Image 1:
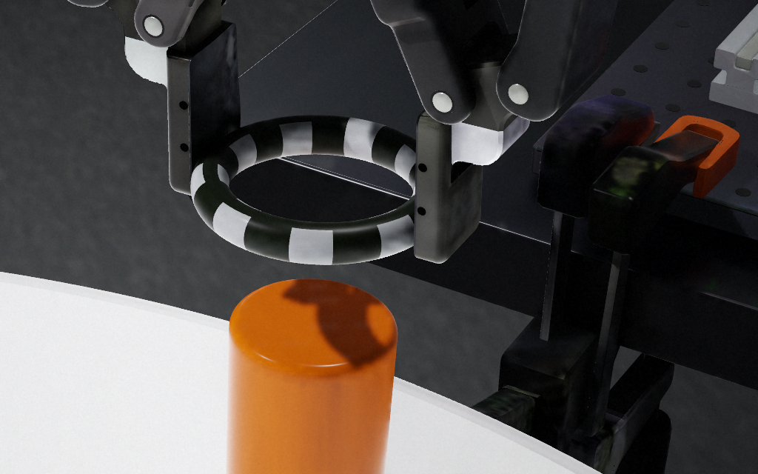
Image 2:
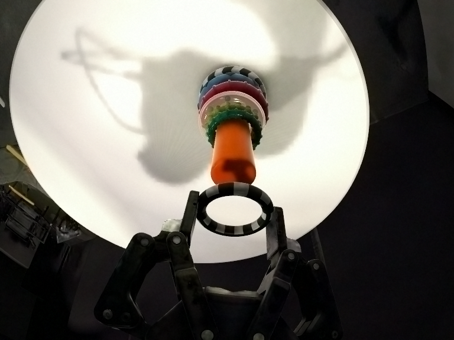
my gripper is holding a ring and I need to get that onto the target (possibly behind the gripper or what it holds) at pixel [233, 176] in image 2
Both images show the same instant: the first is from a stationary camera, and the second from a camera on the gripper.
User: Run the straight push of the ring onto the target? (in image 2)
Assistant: Yes. It's lined up and straight, so push it straight on.
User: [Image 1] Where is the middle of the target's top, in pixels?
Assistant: (313, 318)
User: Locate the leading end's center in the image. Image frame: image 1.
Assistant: (320, 205)
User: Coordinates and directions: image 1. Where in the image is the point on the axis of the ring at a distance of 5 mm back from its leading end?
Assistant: (321, 186)
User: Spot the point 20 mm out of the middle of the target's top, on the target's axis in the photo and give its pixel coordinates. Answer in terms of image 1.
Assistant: (317, 247)
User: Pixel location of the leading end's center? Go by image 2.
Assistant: (234, 207)
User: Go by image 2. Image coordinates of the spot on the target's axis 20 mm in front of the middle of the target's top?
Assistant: (233, 193)
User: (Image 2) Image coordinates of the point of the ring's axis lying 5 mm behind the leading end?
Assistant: (234, 212)
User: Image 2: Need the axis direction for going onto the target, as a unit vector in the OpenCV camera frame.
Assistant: [0.02, -0.66, 0.75]
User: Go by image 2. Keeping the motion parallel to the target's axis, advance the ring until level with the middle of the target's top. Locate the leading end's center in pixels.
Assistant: (233, 178)
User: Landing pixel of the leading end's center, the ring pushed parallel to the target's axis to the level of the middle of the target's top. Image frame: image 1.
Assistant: (313, 323)
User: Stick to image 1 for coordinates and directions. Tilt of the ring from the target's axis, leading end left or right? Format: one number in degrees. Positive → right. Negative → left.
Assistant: +1.0
